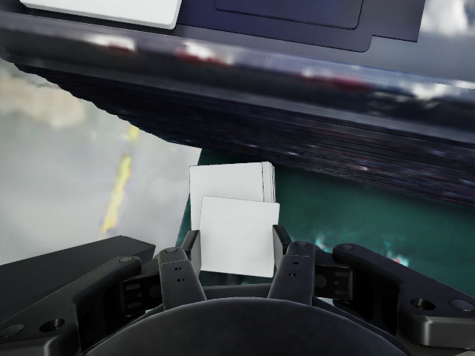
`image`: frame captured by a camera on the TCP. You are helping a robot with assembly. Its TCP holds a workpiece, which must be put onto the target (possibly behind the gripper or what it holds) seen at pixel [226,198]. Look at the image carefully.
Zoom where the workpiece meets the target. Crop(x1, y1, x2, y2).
crop(140, 80, 400, 340)
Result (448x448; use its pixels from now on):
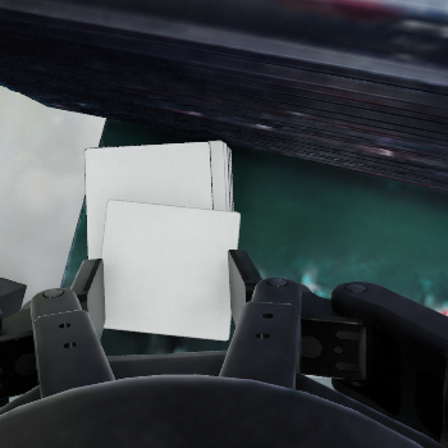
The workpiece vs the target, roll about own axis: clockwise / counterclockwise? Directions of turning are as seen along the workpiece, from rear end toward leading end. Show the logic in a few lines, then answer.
Across its leading end, its midline runs from [100, 261] to [234, 275]
Matched to the target, that would run from [100, 271] to [234, 265]
So it's rolled about 8° clockwise
Final answer: Clockwise
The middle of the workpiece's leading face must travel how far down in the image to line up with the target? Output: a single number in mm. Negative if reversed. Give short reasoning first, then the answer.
Leading end at [167, 268], target at [148, 205]
Gap along the axis ≈ 4.3 mm
Pushed straight on, it lands at [169, 267]
Its miss has a component of 61.7 px down in the image
Scale that way ≈ 2.74 px/mm
Offset = 61.7 / 2.74 = 22.5 mm
Final answer: -22.5
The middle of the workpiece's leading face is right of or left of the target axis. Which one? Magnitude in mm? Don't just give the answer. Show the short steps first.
Leading end at [167, 268], target at [148, 205]
Gap along the axis ≈ 4.3 mm
Pushed straight on, it lands at [169, 267]
Its miss has a component of 20.8 px right
Scale that way ≈ 2.69 px/mm
Offset = 20.8 / 2.69 = 7.7 mm
Final answer: 7.7 mm right
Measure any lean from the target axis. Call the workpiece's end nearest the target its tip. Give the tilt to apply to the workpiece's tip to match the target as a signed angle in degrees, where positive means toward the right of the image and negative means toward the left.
+7°
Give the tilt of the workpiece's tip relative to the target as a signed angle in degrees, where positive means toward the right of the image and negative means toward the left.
-7°
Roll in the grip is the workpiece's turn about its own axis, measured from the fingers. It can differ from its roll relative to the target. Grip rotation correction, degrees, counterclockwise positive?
+9°
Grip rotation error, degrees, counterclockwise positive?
-9°
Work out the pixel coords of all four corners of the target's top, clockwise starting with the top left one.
[83, 147], [210, 140], [216, 265], [87, 269]
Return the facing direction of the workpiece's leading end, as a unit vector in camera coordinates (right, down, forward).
[0.00, 0.05, 1.00]
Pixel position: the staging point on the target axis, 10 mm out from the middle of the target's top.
[143, 205]
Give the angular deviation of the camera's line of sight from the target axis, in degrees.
10
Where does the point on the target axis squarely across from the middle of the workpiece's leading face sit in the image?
[146, 205]
